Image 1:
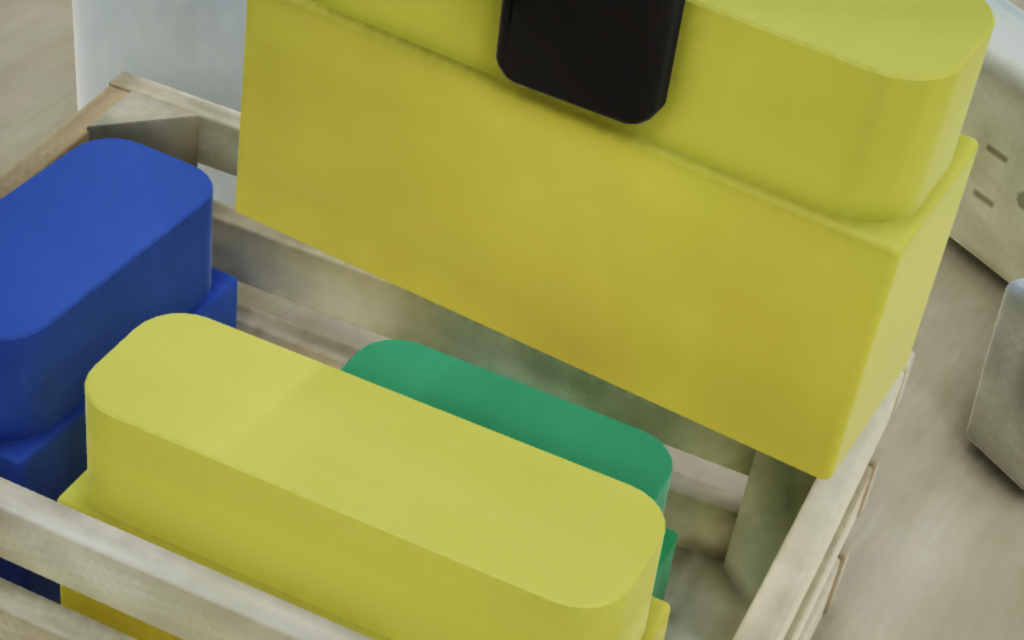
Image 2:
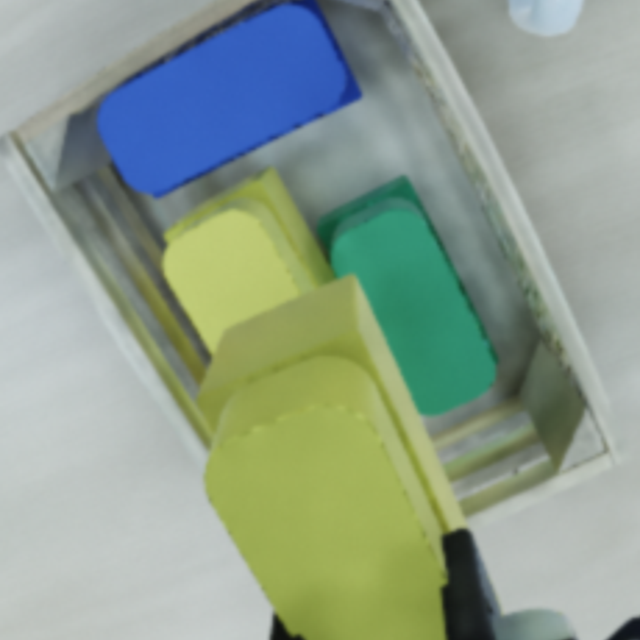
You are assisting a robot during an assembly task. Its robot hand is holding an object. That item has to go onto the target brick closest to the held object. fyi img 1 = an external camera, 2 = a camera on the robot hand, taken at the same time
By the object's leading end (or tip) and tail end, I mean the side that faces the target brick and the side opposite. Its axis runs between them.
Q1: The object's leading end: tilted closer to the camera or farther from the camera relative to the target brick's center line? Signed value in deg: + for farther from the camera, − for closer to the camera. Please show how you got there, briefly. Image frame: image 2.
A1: If it were straight, the object would be seen about 28° from end-on
It's seen about 29° from end-on
Its tail end leans 29 - 28 = 1° farther from the camera, so its leading end points closer to the camera
=> -1

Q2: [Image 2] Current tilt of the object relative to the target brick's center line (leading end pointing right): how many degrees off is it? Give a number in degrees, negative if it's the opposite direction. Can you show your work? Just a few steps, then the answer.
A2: Leading end at (375, 482)
50 mm back along its center line: (384, 616)
If it were straight, that would be at (378, 611)
The difference has a component of 5.2 px right
At about 5.58 px/mm, that's 5.2 / 5.58 = 0.9 mm
Its tail end leans asin(0.9 / 50) = 1° that way, so its leading end points left
=> -1

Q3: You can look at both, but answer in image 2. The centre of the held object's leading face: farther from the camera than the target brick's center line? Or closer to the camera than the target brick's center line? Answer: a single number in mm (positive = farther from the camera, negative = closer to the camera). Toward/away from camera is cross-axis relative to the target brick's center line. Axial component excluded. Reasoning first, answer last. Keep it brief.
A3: Image 2: leading end at (375, 482), target brick at (415, 316)
Image 1: leading end at (565, 285), target brick at (494, 430)
Let g be the gap along the axis, d the offset away from image 2's camera, and s the offset to the right in image 2
s ≈ -14.8 mm
In image 2 it looks 35.0 mm out along the axis: 0.29 g + 0.95 d + 0.11 s = 35.0
In image 1 it looks 21.8 mm out along the axis: 0.76 g - 0.43 d + 0.49 s = 21.8
Solving: g = 51.2 mm, d = 22.9 mm
=> 22.9

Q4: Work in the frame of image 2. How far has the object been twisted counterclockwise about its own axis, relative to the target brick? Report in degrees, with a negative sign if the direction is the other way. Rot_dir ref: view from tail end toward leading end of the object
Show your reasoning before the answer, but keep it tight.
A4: Across its leading end, its midline runs from (314, 506) to (438, 457)
Matched to the target brick, that would run from (315, 509) to (436, 454)
So it's rolled about 4° clockwise
=> -4
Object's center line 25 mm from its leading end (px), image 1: (593, 140)
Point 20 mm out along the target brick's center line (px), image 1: (506, 338)
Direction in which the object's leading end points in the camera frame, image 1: [-0.13, 0.78, 0.61]
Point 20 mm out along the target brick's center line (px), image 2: (420, 338)
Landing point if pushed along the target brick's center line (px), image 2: (372, 398)
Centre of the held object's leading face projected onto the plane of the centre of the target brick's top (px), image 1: (527, 543)
